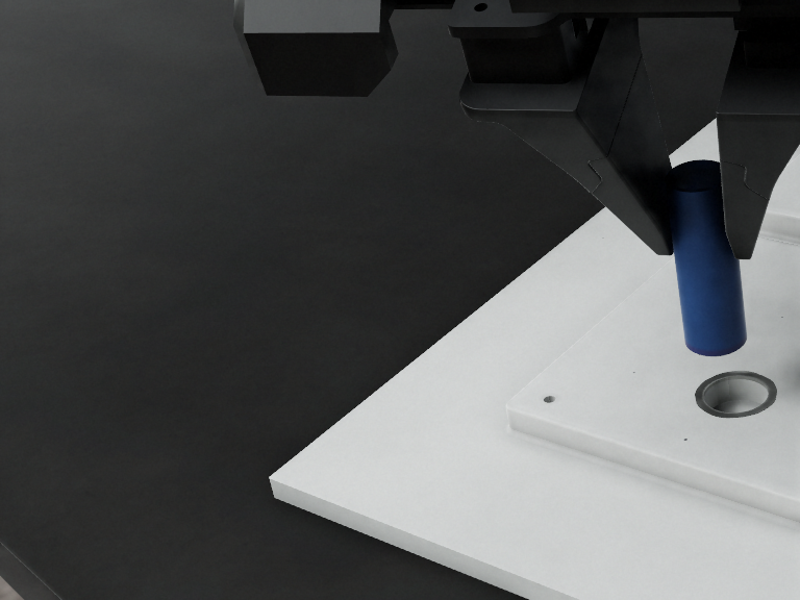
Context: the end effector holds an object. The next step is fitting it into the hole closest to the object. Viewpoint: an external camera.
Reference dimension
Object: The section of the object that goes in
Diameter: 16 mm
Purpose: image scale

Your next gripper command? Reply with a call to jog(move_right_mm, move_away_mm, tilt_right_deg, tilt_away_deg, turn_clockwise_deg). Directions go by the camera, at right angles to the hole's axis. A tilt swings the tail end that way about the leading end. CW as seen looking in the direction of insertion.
jog(3.8, 6.7, 0, 1, 0)
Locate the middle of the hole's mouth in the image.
[735, 394]
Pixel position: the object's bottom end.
[716, 340]
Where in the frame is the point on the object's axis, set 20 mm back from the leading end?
[709, 275]
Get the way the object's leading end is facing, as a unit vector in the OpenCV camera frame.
[0.18, 0.84, 0.52]
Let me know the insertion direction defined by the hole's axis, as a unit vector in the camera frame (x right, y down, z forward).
[0.17, 0.85, 0.50]
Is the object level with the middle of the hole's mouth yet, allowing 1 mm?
no
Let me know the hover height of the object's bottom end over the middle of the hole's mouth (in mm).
22.1 mm
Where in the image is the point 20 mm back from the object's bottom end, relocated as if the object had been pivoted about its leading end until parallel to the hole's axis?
[709, 274]
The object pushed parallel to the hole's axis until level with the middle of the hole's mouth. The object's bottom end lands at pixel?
[722, 409]
